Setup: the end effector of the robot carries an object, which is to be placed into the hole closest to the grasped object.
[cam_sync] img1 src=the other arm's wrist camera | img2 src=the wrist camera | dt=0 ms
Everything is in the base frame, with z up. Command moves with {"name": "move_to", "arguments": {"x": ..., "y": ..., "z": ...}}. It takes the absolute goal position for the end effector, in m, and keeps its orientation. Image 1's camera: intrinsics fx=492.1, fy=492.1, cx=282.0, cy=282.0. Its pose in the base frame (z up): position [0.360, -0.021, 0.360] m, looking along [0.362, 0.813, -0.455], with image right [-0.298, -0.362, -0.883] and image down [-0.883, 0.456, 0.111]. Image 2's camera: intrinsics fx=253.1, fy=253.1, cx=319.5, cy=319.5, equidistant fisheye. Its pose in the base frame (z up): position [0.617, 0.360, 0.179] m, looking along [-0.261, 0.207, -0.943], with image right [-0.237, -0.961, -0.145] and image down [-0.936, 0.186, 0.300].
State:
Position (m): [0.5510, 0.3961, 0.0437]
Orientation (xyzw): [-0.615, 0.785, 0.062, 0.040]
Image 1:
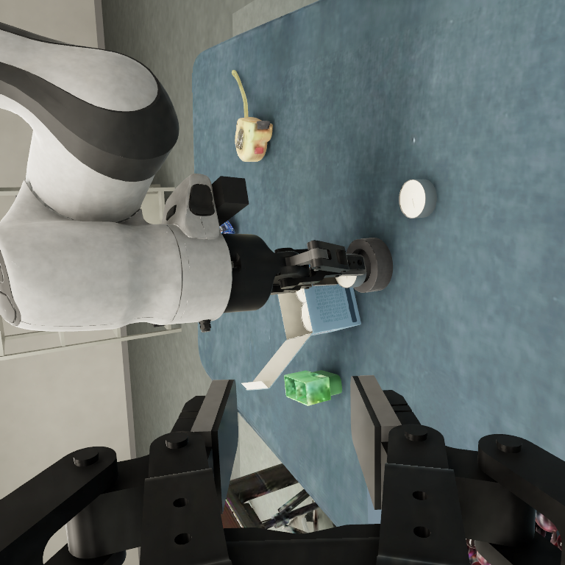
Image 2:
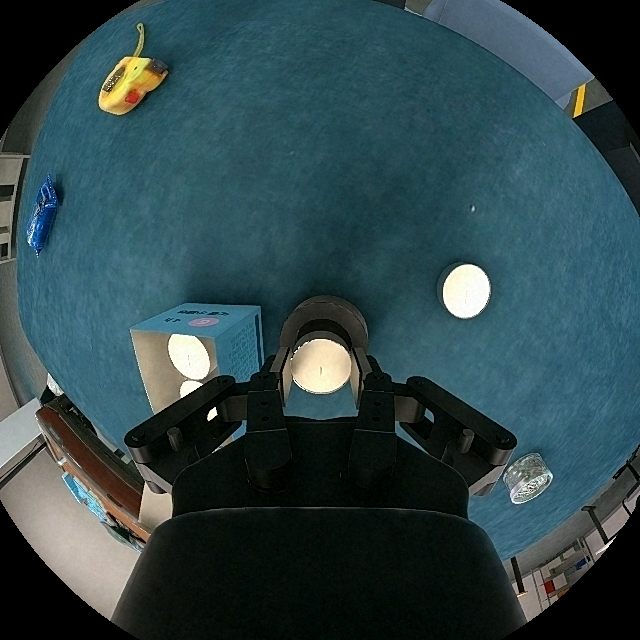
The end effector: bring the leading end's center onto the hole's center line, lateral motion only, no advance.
{"name": "move_to", "arguments": {"x": 0.5551, "y": 0.3951, "z": 0.0437}}

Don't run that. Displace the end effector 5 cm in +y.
{"name": "move_to", "arguments": {"x": 0.5510, "y": 0.4461, "z": 0.0437}}
